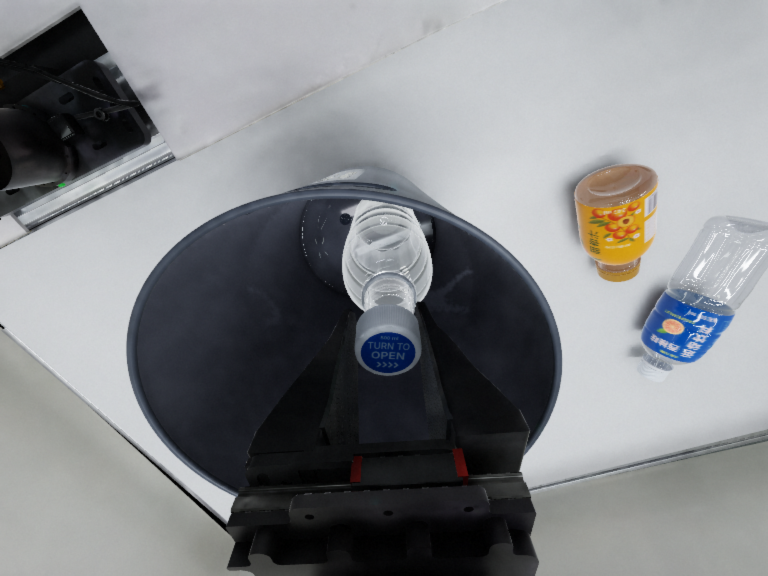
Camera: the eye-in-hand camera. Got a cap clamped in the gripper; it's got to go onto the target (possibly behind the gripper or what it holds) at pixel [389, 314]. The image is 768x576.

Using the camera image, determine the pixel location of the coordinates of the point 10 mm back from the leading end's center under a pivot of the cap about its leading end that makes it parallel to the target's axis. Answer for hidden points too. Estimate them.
(388, 342)

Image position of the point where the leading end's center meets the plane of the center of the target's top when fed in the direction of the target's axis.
(387, 316)

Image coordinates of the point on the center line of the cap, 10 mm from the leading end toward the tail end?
(387, 343)

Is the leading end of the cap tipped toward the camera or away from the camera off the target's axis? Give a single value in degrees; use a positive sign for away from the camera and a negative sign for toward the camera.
-5

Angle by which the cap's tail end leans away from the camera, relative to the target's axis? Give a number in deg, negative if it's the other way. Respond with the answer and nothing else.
5

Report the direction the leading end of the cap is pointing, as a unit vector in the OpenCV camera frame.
[0.00, -0.52, 0.85]

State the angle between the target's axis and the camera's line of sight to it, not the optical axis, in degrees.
31°

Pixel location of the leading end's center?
(387, 330)

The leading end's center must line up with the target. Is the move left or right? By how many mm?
right, 1.4 mm

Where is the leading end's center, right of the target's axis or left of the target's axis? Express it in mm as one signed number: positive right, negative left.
-1.4

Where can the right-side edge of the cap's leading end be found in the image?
(419, 329)

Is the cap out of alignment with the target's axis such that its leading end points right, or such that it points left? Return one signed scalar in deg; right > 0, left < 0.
1
